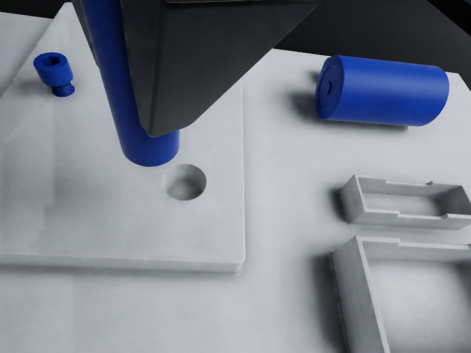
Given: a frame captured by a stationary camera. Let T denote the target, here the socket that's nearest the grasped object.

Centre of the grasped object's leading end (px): [151, 143]
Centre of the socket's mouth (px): [184, 181]
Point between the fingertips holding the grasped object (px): [151, 101]
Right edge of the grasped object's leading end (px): [179, 142]
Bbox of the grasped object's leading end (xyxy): [121, 122, 179, 167]
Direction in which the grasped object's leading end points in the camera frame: [-0.18, 0.50, 0.85]
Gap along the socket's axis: 29.9 mm
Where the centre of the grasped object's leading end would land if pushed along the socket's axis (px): [159, 195]

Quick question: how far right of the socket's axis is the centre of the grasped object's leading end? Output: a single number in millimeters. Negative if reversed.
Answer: -9.7

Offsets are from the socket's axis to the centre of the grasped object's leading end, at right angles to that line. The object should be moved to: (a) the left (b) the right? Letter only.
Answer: b

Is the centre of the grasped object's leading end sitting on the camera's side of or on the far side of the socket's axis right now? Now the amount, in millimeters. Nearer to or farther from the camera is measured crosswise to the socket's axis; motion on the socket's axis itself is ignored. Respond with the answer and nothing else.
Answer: 5.2 mm to the camera's side
